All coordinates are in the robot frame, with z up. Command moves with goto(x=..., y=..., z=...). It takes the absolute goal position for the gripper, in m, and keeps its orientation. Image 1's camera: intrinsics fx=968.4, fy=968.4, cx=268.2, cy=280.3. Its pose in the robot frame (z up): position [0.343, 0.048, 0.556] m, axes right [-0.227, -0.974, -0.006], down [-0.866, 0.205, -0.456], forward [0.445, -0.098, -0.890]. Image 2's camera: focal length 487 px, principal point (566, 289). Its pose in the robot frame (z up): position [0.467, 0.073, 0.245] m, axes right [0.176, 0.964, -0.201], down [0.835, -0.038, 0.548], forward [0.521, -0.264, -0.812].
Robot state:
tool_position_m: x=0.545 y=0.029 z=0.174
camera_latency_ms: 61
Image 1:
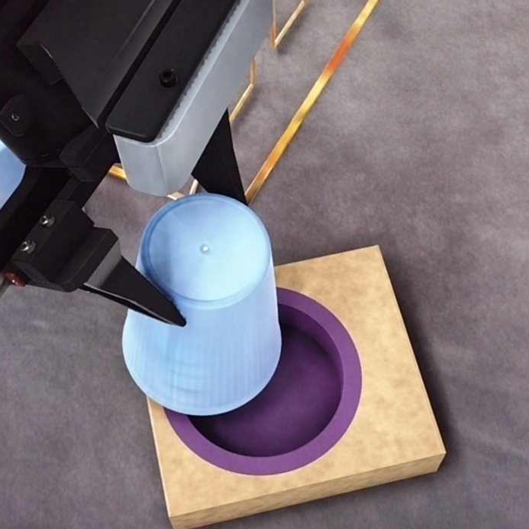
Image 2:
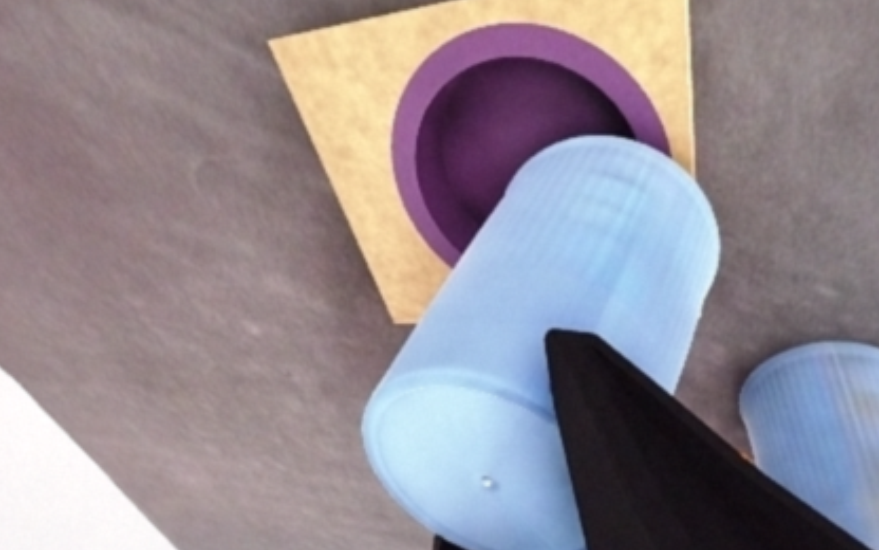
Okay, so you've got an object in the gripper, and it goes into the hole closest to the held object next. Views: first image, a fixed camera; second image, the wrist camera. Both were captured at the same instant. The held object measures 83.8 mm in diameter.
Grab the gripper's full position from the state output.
x=0.545 y=0.029 z=0.174

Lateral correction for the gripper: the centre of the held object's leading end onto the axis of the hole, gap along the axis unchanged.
goto(x=0.519, y=0.003, z=0.174)

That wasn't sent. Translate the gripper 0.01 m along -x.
goto(x=0.535, y=0.029, z=0.174)
